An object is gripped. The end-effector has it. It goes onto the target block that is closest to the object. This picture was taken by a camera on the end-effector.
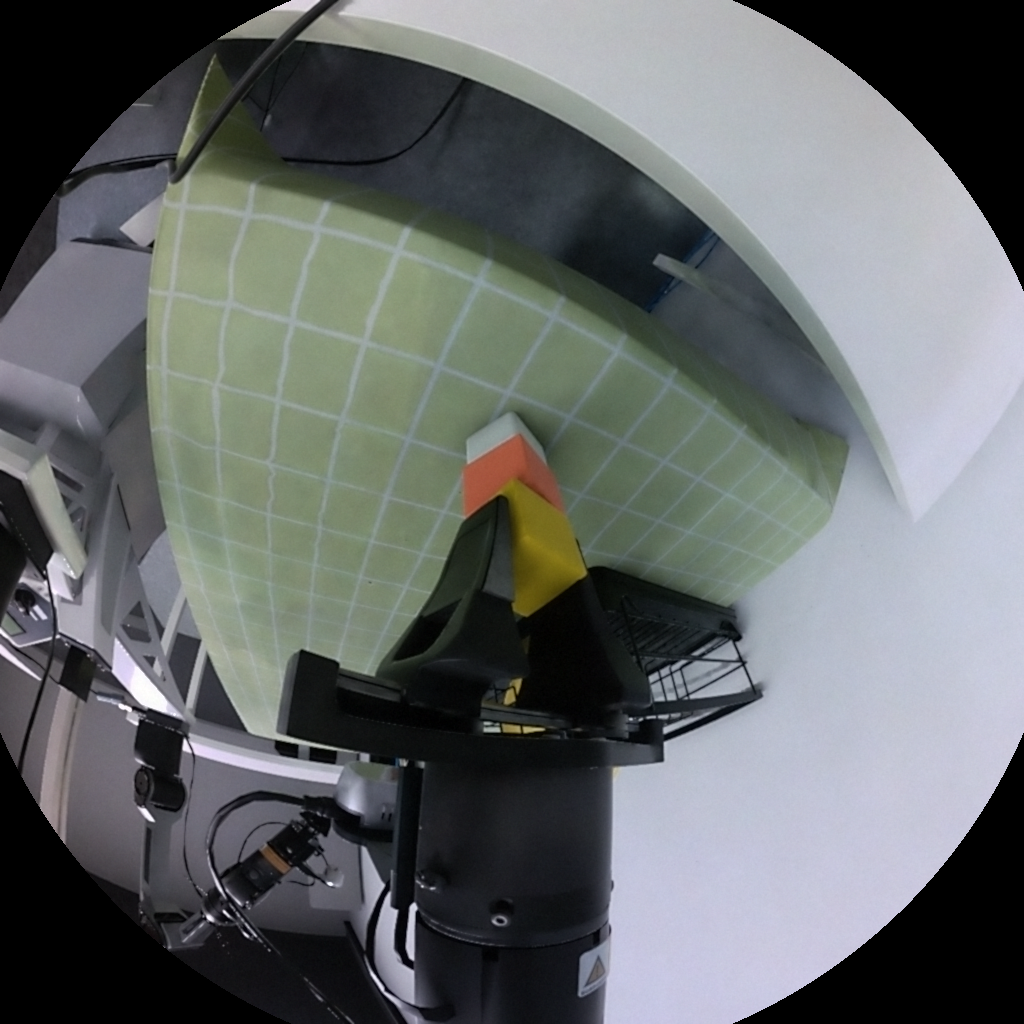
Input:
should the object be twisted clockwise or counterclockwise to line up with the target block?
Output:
clockwise
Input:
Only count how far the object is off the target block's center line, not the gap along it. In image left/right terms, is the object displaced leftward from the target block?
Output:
Yes
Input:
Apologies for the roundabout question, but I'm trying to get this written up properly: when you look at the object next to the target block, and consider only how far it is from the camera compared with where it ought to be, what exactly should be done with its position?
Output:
Move it farther from the camera
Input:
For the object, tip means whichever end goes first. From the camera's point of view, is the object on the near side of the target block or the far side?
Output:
The near side.
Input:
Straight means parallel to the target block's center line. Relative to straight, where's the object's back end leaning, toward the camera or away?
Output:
It's leaning toward the camera.
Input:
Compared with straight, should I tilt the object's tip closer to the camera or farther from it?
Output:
Closer to the camera.
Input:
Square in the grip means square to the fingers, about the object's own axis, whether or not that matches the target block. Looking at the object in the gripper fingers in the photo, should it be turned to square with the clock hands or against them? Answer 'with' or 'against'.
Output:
against
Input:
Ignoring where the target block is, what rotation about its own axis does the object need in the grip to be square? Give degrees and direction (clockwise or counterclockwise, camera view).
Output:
5° counterclockwise
